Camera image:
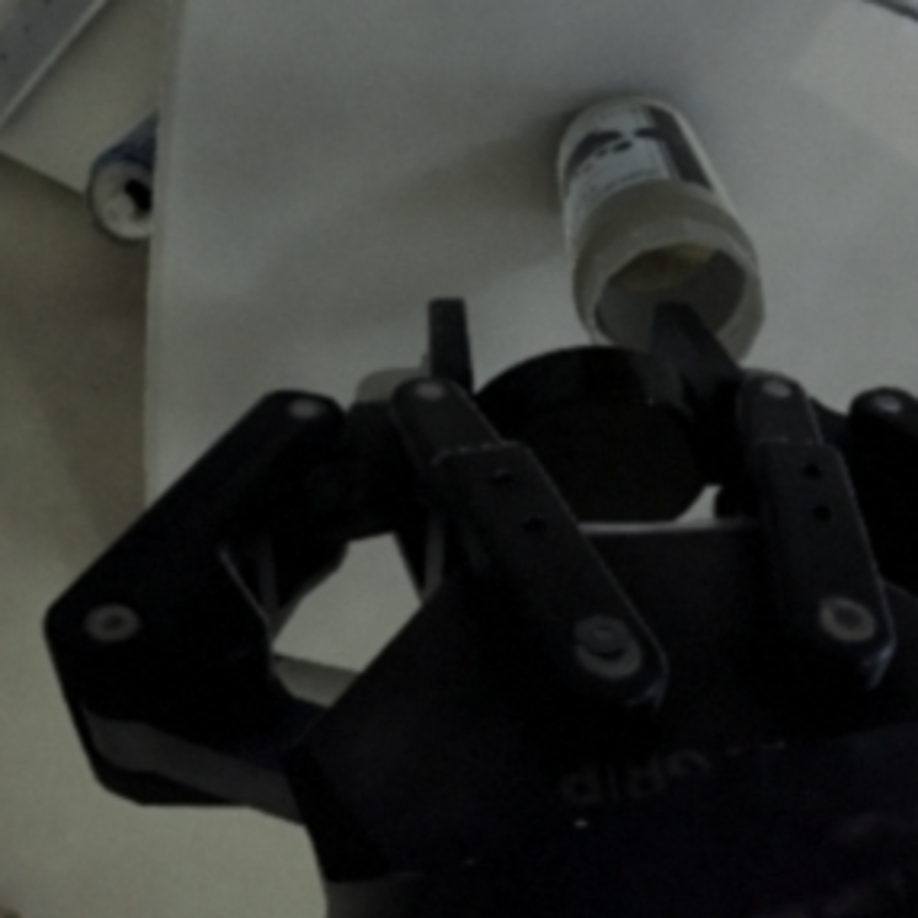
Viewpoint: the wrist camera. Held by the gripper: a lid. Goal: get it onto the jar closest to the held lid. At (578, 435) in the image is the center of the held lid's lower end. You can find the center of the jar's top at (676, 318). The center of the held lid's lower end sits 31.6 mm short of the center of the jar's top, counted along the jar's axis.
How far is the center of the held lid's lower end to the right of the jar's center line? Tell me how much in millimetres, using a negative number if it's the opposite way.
-22.6

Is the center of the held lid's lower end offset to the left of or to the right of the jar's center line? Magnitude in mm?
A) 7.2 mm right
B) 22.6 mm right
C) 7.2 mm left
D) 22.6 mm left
D

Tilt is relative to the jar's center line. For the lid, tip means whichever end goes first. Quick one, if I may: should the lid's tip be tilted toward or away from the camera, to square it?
Away

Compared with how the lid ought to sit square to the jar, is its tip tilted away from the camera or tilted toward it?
Toward it
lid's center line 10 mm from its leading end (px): (586, 479)
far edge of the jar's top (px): (686, 390)
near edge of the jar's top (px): (663, 238)
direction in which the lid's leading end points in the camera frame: [0.01, -0.63, 0.78]
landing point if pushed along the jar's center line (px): (570, 337)
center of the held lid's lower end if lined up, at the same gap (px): (703, 414)
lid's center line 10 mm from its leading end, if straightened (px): (581, 473)
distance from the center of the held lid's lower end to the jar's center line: 22.6 mm
